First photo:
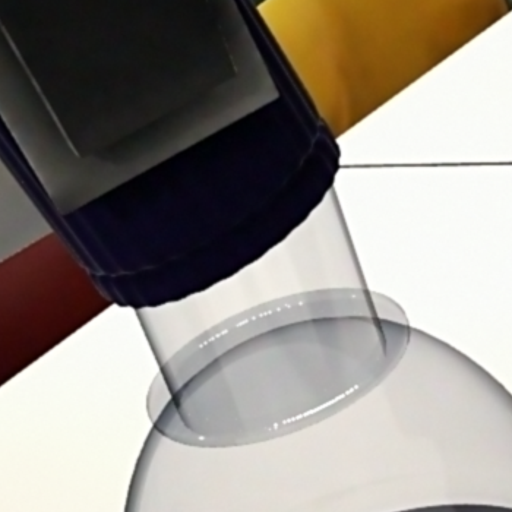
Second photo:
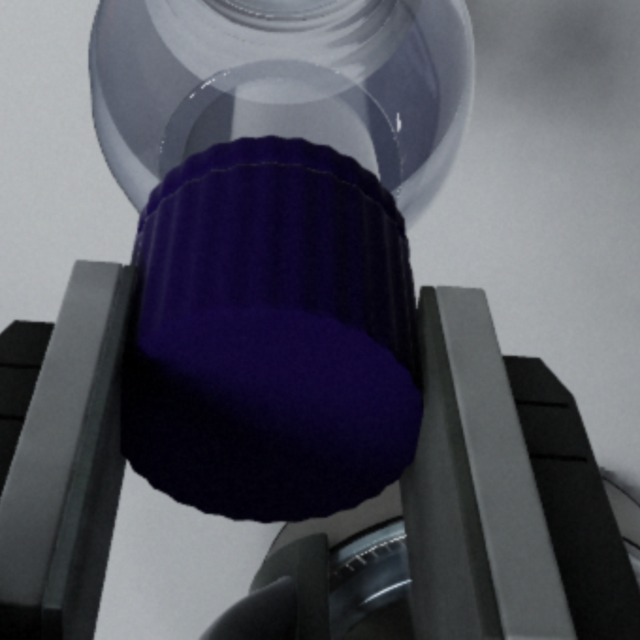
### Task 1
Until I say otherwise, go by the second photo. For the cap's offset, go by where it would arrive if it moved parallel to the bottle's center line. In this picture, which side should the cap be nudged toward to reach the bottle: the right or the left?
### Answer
It should be nudged toward the right.
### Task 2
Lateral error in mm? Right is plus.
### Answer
-0.7 mm
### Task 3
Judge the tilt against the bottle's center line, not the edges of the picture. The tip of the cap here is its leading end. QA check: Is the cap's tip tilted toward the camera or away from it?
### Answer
The tip is tilted 12.6° toward the camera.
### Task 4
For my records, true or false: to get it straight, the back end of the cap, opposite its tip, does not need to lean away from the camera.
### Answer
True
